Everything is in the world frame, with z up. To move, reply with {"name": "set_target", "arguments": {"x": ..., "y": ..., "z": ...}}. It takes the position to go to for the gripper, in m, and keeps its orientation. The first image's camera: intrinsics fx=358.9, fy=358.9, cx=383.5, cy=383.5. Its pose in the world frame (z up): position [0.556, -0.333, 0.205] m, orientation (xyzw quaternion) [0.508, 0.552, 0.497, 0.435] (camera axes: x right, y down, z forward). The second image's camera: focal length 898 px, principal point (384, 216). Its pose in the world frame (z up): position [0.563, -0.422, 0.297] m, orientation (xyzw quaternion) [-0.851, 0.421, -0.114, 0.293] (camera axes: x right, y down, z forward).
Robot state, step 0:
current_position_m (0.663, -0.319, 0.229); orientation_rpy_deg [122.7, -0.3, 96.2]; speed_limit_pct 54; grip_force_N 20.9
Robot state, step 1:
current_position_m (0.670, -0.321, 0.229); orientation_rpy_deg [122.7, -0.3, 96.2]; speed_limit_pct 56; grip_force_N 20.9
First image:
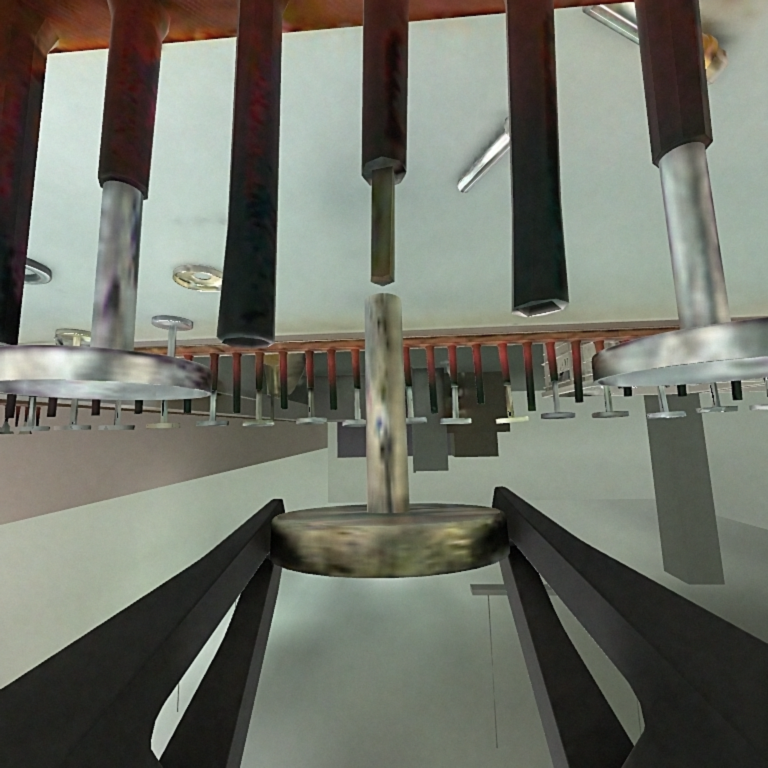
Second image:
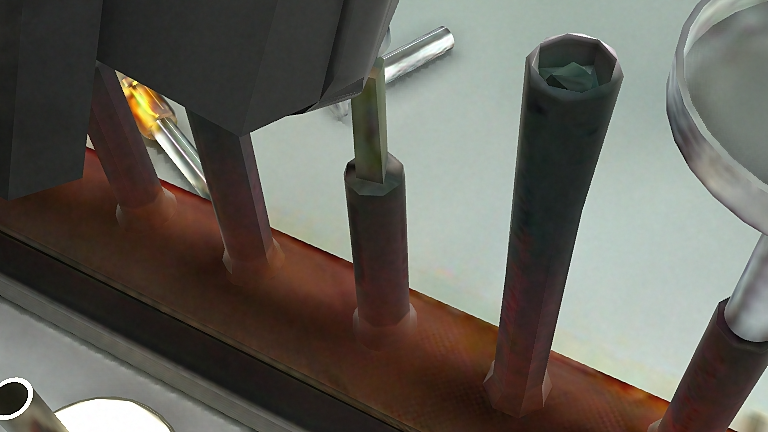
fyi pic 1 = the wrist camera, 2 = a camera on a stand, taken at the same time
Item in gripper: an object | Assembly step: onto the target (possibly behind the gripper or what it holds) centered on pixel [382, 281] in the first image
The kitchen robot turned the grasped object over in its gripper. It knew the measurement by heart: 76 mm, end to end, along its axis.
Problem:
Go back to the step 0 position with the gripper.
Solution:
{"name": "set_target", "arguments": {"x": 0.663, "y": -0.319, "z": 0.229}}
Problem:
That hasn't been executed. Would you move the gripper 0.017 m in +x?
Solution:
{"name": "set_target", "arguments": {"x": 0.687, "y": -0.321, "z": 0.229}}
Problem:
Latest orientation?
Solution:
[122.7, -0.3, 96.2]
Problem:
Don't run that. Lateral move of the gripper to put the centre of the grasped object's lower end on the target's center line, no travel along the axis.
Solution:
{"name": "set_target", "arguments": {"x": 0.671, "y": -0.321, "z": 0.229}}
